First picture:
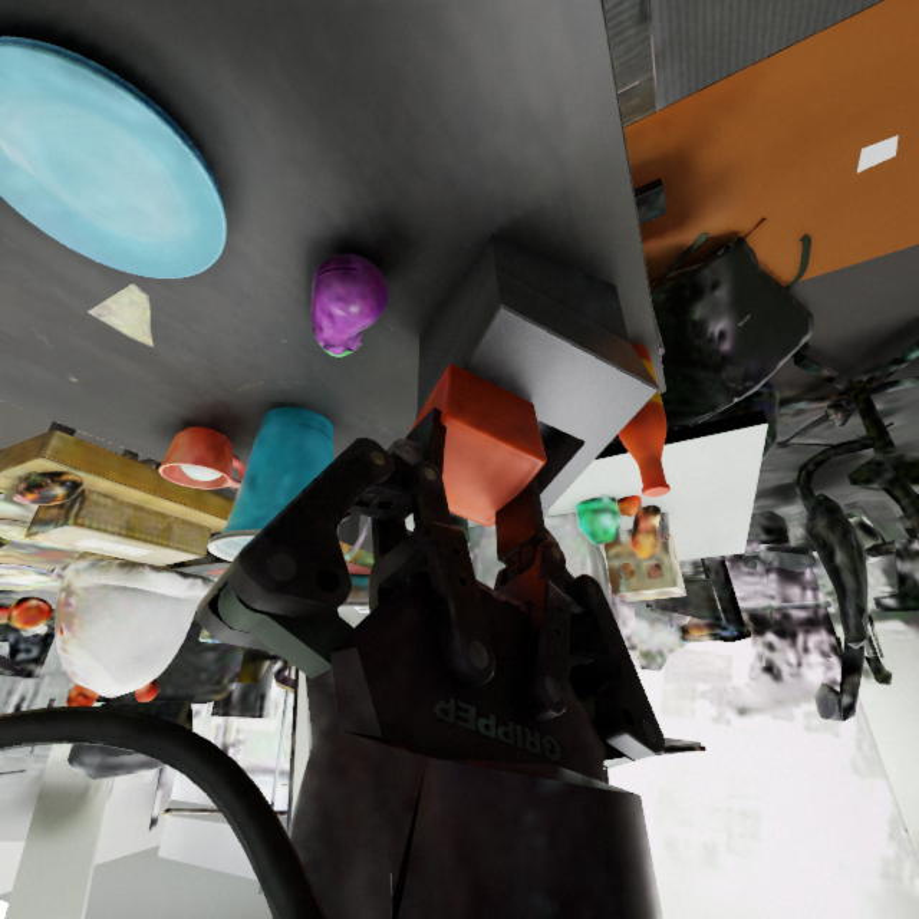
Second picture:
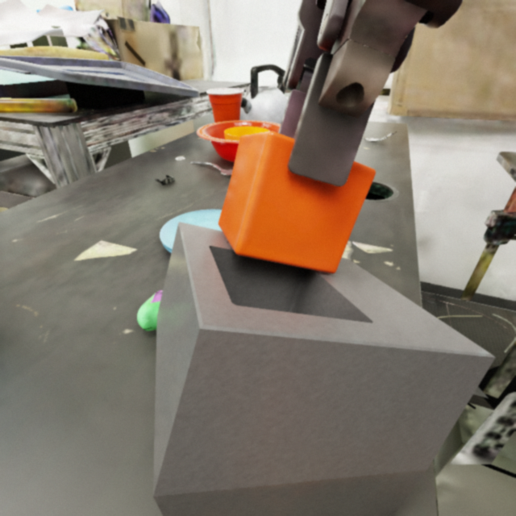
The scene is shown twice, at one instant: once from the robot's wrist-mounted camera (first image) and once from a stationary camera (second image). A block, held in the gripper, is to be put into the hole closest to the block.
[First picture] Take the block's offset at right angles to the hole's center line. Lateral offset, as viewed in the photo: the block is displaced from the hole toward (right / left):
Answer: Left
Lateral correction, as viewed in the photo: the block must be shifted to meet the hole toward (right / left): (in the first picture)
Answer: Right
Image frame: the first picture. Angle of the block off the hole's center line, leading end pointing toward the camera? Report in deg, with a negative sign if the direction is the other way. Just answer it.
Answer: 0
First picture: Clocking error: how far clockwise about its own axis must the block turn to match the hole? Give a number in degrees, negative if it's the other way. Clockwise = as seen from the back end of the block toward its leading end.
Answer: -1
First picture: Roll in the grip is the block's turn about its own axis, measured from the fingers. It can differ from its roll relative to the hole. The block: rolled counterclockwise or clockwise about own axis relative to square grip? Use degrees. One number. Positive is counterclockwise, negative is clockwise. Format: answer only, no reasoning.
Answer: 12
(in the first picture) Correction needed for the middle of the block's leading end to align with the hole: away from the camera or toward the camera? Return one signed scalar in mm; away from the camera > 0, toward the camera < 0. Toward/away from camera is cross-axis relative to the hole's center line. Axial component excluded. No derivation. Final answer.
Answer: 29
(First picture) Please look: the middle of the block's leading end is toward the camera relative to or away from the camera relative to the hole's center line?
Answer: Toward
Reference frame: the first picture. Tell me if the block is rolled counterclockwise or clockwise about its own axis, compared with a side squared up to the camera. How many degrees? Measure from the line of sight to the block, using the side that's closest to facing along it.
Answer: Clockwise, 29 deg
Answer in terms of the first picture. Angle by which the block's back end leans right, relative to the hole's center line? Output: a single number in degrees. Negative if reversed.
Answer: -1
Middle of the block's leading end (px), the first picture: (470, 417)
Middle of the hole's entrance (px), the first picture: (523, 456)
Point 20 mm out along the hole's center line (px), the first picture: (527, 481)
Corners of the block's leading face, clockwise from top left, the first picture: (449, 360), (535, 402), (487, 466), (409, 432)
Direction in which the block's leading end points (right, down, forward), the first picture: [0.02, -0.63, 0.78]
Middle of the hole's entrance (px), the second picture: (281, 279)
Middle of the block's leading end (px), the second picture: (270, 247)
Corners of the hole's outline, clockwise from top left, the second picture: (207, 245), (309, 265), (375, 323), (232, 304)
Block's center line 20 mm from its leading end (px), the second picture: (283, 206)
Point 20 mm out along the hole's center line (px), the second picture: (299, 225)
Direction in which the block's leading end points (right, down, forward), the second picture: [-0.28, 0.92, 0.27]
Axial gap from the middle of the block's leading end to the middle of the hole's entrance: 1 mm
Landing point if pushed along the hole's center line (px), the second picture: (270, 249)
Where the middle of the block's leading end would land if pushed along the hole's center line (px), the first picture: (470, 417)
